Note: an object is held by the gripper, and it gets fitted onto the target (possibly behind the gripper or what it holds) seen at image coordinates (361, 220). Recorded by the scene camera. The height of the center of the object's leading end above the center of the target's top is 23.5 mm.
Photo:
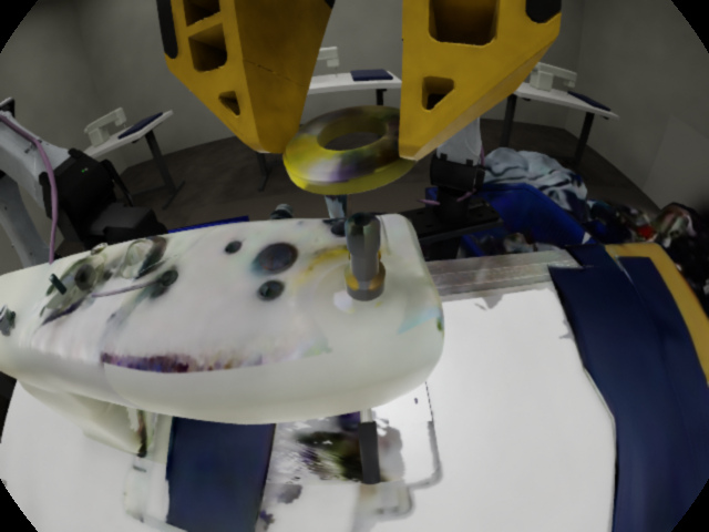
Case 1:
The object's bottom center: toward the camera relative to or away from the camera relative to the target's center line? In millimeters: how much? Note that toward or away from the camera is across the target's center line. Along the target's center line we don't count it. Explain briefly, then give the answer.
Bottom at [356, 149], target at [361, 220]
Gap along the axis ≈ 23.5 mm
Pushed straight on, it lands at [360, 220]
Its miss has a component of 0.2 px toward the camera
Scale that way ≈ 1.98 px/mm
Offset = 0.2 / 1.98 = 0.1 mm
Answer: 0.1 mm toward
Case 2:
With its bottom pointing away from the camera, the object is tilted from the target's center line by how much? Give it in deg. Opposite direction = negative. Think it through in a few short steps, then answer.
If it were straight, the object would be seen about 67° from end-on
It's seen about 57° from end-on
Its tail end leans 67 - 57 = 10° toward the camera, so its bottom points away from the camera
Answer: 10
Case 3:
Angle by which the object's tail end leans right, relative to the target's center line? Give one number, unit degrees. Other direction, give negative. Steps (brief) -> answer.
Bottom at [356, 149]
10 mm back along its center line: [350, 116]
If it were straight, that would be at [353, 113]
The difference has a component of 3.2 px left
At about 4.19 px/mm, that's 3.2 / 4.19 = 0.8 mm
Its tail end leans asin(0.8 / 10) = 5° that way, so its bottom points right
Answer: -5
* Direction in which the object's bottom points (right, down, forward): [0.14, 0.55, 0.83]
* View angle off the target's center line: 53°
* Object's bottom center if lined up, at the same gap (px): [357, 149]
